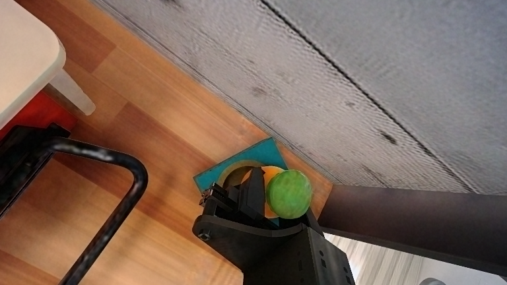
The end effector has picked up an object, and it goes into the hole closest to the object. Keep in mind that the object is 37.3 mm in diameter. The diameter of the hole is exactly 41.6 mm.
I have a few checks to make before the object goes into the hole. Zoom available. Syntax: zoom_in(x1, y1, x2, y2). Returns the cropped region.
zoom_in(210, 120, 340, 250)
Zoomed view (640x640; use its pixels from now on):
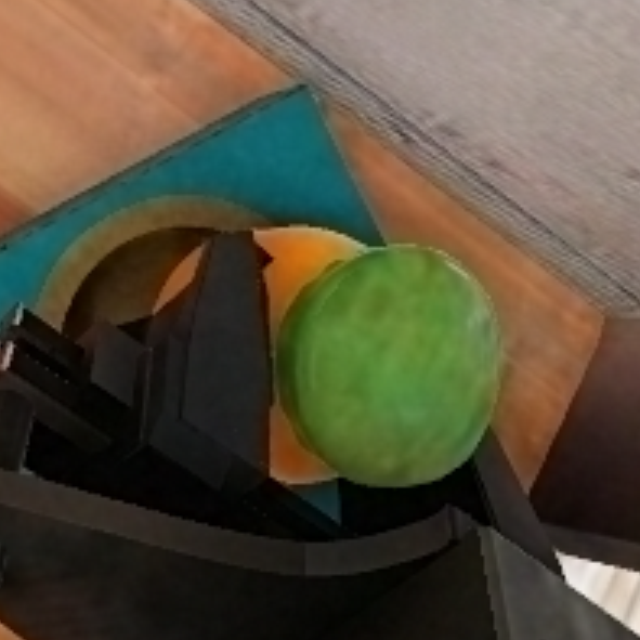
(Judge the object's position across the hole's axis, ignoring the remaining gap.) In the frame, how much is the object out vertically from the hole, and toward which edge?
3.7 mm, toward the top edge
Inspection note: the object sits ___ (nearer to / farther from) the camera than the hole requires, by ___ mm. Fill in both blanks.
Farther from, 9.7 mm
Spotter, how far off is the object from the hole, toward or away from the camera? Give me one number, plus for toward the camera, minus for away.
-9.7 mm
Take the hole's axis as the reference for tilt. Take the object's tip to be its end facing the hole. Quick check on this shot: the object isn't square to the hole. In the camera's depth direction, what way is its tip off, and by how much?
Toward the camera, 6°
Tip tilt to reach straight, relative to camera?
6° away from the camera.
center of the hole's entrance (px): (187, 358)
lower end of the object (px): (252, 346)
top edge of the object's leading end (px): (272, 231)
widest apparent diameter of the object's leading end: 236 px
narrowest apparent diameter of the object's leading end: 204 px
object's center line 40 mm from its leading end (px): (397, 366)
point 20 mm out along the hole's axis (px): (233, 368)
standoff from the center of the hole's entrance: 2.0 mm
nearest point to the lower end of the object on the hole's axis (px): (191, 358)
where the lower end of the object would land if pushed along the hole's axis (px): (247, 345)
